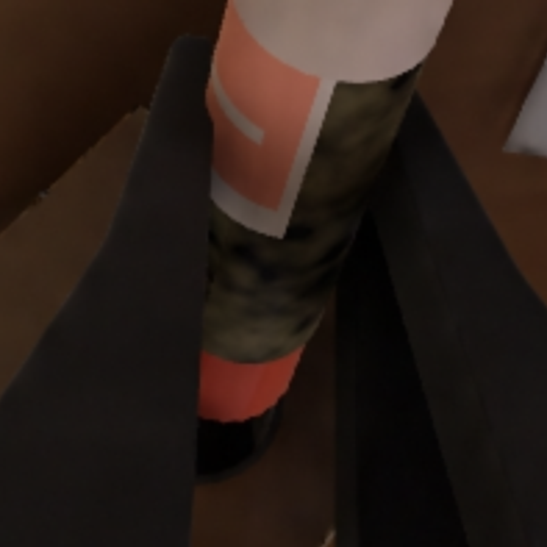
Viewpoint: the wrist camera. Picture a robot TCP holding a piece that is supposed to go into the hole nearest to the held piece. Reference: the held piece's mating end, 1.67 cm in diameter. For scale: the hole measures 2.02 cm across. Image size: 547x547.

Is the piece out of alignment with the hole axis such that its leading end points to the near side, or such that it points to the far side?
Near side
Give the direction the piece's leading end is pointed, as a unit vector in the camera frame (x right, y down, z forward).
[-0.19, 0.70, 0.69]
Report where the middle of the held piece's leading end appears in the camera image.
[222, 357]
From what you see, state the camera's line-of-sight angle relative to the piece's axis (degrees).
30
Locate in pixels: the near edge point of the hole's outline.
[168, 471]
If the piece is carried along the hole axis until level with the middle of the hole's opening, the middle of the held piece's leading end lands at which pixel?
[207, 400]
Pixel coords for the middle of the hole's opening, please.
[194, 393]
